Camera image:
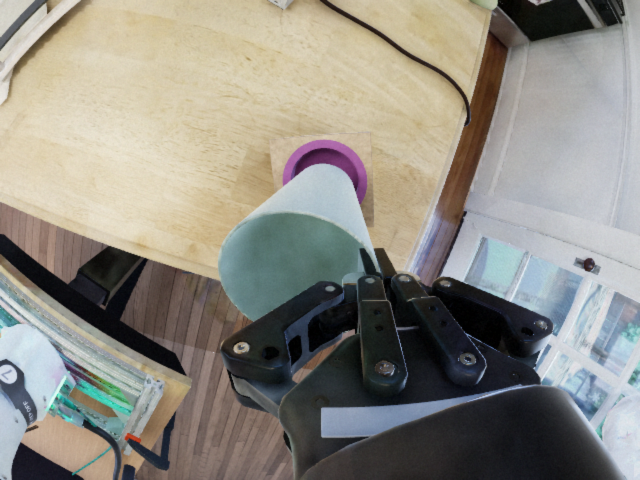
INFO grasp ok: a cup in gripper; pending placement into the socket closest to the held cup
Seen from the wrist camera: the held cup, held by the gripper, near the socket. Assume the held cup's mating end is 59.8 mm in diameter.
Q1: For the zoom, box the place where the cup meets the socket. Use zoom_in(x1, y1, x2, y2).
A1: zoom_in(210, 100, 450, 340)
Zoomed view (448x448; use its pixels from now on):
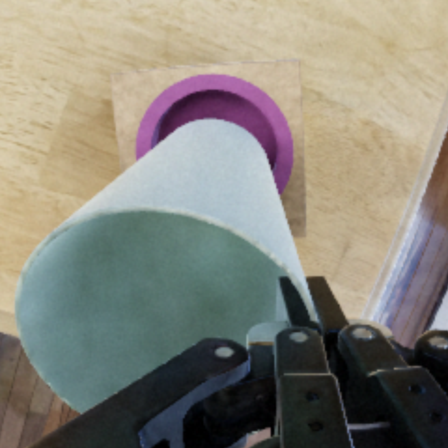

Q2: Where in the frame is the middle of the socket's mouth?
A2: [213, 153]

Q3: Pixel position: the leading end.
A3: [212, 172]

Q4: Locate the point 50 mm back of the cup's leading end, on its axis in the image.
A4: [198, 219]

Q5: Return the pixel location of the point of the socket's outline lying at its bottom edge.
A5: [213, 214]

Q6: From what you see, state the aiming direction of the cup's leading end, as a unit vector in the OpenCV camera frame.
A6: [0.13, -0.53, 0.84]

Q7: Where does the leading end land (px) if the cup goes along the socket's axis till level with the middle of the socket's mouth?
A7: [214, 168]

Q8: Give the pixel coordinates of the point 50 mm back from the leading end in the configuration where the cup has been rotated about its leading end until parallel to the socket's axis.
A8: [199, 200]

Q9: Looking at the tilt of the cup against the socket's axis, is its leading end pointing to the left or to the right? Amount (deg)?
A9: Right, 0.6°

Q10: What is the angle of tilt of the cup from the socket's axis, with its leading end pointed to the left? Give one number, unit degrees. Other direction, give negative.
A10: -0.6

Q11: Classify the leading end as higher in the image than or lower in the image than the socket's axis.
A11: Lower

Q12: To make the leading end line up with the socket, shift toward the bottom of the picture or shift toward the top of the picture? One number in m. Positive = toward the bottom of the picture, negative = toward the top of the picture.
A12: -0.0076

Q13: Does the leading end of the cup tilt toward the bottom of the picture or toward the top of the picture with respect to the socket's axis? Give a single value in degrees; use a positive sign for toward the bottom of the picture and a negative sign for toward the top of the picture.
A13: -9.5
